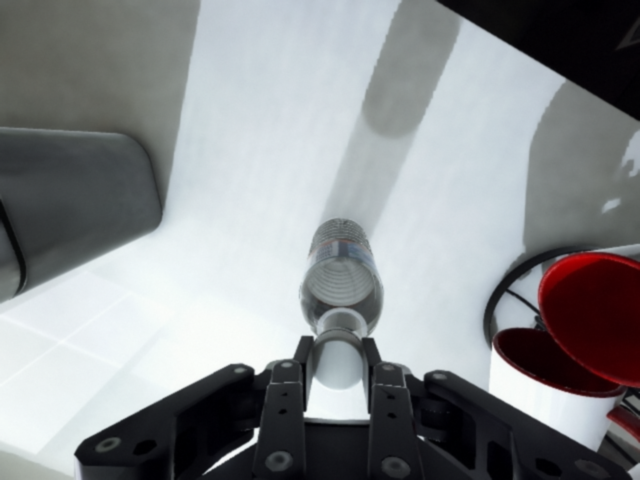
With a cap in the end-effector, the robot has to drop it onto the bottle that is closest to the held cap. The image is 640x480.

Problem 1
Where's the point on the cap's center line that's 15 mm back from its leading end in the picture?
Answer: (337, 365)
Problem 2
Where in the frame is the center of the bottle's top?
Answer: (341, 330)
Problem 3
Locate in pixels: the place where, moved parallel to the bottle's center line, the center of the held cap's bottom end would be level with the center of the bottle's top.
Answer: (338, 331)
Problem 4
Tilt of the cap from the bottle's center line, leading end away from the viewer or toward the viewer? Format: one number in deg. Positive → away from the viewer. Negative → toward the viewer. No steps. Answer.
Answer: 15
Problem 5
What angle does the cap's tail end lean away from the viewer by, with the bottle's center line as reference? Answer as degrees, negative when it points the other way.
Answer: -15
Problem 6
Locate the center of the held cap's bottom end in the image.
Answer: (337, 353)
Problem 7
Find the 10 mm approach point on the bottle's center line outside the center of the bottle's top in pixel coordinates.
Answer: (342, 340)
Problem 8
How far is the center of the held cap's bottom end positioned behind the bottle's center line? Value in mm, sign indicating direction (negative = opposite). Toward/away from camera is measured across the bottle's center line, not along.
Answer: 0.7
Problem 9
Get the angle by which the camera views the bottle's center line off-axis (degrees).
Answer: 35°
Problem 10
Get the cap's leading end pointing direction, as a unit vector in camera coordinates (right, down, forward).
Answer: [0.09, -0.05, 1.00]
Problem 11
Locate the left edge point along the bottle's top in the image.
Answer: (316, 330)
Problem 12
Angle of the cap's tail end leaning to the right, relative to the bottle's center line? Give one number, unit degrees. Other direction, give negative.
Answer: -1
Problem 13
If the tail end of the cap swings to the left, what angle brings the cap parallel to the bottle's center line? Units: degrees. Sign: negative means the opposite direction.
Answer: -1
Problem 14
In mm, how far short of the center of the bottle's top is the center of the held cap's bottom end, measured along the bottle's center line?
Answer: 20.5 mm
